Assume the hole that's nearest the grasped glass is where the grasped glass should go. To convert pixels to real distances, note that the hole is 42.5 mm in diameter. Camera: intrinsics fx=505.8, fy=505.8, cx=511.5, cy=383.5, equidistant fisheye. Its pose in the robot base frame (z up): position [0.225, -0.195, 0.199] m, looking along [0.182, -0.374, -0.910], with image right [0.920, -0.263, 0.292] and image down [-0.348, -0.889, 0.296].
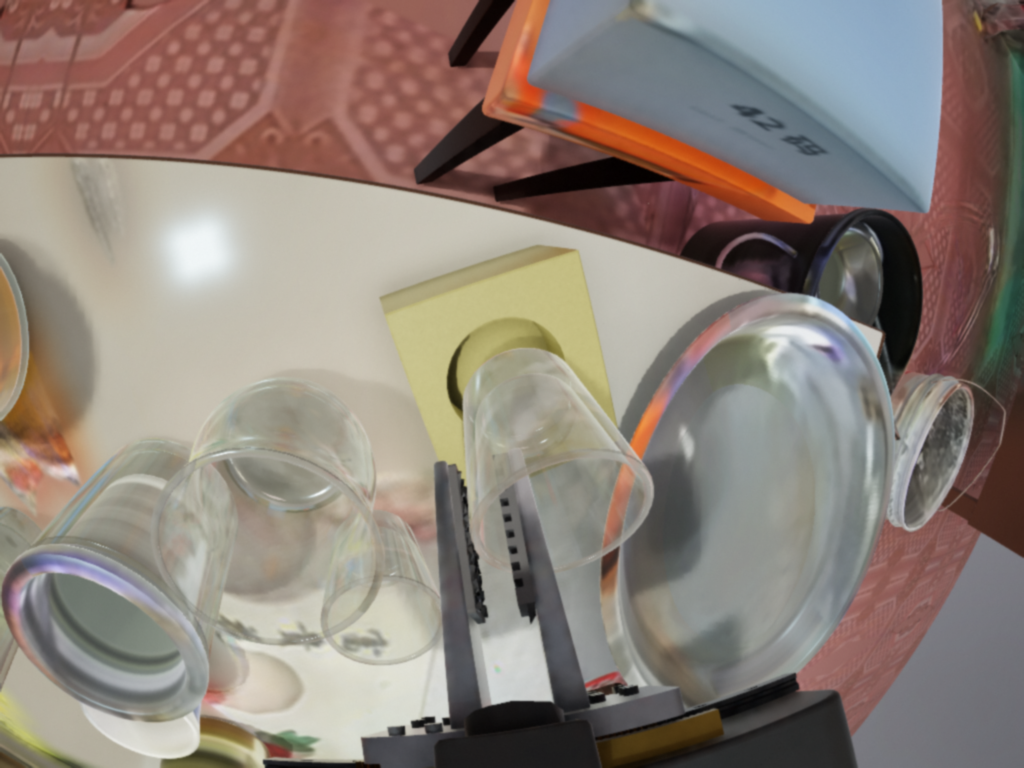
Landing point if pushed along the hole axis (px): (512, 388)
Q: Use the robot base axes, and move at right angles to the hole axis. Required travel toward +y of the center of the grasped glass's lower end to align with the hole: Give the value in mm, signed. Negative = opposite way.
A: 4
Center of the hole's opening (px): (508, 378)
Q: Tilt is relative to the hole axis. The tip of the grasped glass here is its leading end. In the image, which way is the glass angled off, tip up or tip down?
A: Tip up
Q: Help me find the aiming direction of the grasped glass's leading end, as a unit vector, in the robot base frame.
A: [0.15, 0.27, -0.95]
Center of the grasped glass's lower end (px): (519, 394)
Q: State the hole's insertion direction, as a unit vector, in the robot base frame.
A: [0.00, 0.00, -1.00]
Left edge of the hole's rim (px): (446, 384)
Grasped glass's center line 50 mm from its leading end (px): (561, 509)
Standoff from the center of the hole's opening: 7 mm
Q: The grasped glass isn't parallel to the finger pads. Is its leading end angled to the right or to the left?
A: Left
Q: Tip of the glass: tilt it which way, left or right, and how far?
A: 4° to the left
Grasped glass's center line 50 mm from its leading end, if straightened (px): (581, 459)
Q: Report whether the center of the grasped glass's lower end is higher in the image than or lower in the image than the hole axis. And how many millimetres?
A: Lower, 3 mm
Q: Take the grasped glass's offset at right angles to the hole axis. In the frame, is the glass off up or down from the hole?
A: down
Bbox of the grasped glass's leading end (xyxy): [462, 345, 573, 437]
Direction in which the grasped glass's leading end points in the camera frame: [-0.21, -0.58, 0.79]
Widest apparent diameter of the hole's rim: 124 px
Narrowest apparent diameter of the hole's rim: 113 px
